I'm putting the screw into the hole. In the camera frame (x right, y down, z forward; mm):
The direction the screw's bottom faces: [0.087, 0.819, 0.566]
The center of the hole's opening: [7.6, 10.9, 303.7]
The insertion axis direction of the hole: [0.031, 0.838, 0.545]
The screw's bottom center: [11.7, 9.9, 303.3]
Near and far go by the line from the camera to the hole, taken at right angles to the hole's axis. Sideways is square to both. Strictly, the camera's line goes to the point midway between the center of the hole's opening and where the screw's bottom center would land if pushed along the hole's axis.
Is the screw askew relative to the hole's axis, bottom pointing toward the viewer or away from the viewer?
Away

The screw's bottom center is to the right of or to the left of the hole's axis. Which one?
Right

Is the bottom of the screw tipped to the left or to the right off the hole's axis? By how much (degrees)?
Right, 3 degrees
